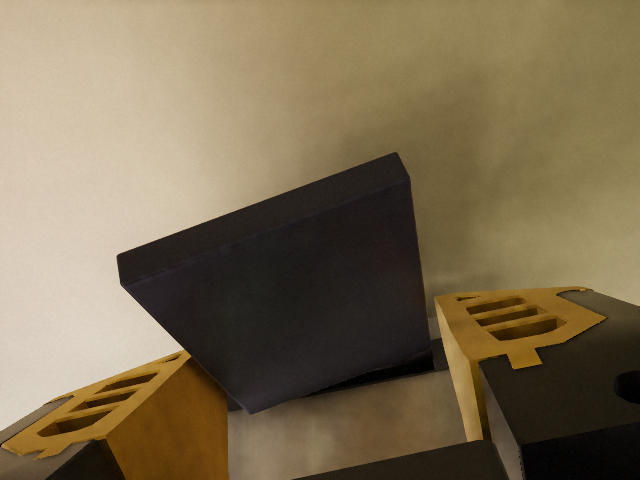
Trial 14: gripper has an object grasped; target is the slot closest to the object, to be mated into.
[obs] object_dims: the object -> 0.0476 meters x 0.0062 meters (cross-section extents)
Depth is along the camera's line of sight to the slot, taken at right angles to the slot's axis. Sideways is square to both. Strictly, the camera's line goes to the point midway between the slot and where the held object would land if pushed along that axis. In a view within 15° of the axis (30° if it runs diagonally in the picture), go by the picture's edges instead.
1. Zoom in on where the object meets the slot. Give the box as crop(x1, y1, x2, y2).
crop(160, 140, 500, 480)
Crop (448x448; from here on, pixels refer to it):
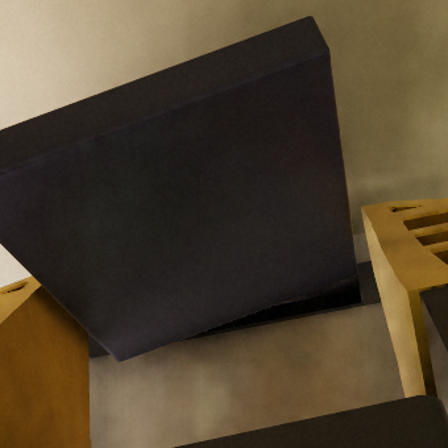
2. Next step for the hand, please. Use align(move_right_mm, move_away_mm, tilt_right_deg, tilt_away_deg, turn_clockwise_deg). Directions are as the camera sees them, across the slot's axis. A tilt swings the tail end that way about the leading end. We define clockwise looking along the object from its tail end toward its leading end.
align(-0.4, 0.4, -1, 0, 10)
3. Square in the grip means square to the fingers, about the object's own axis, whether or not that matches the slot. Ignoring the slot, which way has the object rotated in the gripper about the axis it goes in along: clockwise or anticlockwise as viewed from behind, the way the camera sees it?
anticlockwise
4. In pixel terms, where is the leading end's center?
(233, 304)
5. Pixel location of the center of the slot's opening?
(233, 309)
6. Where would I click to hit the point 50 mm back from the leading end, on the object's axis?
(172, 182)
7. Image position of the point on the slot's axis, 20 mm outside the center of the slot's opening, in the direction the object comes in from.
(213, 270)
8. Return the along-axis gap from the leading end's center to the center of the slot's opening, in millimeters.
2.9 mm
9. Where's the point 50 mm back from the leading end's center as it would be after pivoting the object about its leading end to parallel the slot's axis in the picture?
(170, 184)
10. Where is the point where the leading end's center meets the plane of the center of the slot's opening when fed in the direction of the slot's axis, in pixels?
(236, 309)
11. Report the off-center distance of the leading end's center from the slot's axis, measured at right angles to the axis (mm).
0.5 mm
